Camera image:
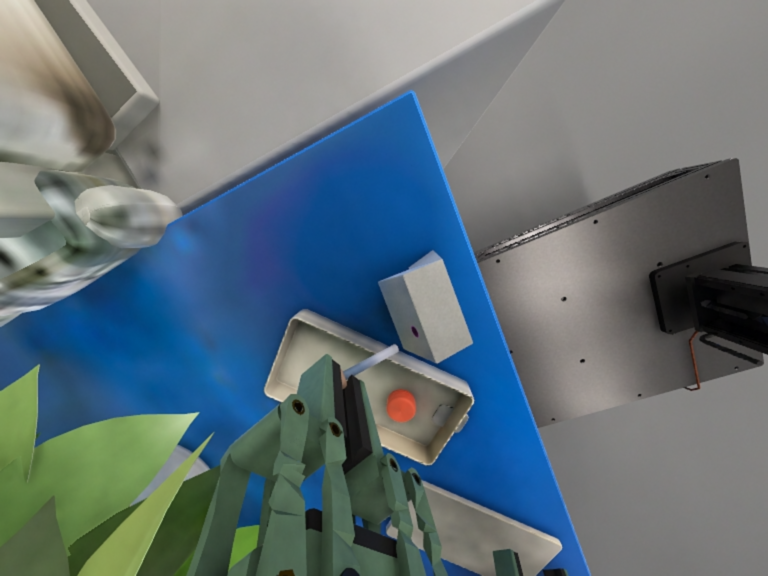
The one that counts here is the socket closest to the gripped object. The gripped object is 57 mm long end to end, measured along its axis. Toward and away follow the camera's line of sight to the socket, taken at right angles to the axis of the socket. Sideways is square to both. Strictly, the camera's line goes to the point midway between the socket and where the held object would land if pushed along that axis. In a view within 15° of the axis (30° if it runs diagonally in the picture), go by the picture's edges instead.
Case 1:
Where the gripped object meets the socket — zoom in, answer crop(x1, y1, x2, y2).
crop(340, 280, 440, 380)
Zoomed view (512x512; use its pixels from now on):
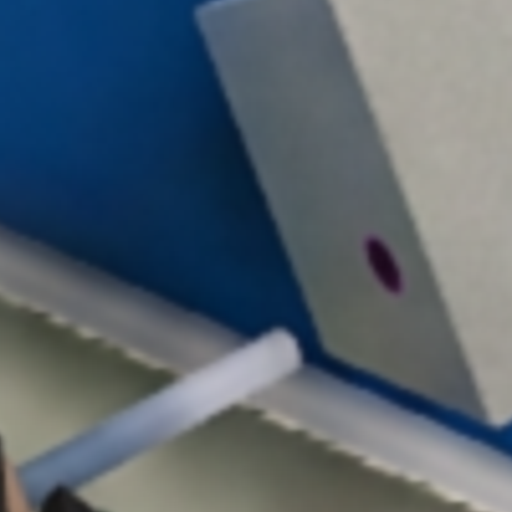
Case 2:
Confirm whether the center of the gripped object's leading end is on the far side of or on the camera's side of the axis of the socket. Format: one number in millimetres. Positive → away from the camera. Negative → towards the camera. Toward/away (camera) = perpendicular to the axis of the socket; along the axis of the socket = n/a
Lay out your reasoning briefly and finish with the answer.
Leading end at (293, 346), socket at (383, 264)
Gap along the axis ≈ 11.7 mm
Pushed straight in, it lands at (364, 310)
Its miss has a component of 37.0 px away from the camera
Scale that way ≈ 2.49 px/mm
Offset = 37.0 / 2.49 = 14.9 mm
Answer: 14.9
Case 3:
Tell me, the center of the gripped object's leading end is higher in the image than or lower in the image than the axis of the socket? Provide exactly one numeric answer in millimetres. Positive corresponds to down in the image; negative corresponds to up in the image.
4.3
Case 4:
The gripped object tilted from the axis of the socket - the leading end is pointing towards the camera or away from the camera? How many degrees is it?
1° towards
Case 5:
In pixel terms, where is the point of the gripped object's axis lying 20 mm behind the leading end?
(165, 412)
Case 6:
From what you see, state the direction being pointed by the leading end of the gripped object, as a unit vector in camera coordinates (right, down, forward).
[0.88, -0.37, 0.31]
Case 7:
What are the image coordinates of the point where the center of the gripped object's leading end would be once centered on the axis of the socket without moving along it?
(306, 302)
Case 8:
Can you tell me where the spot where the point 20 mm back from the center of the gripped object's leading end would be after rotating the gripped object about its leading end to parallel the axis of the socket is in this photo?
(164, 411)
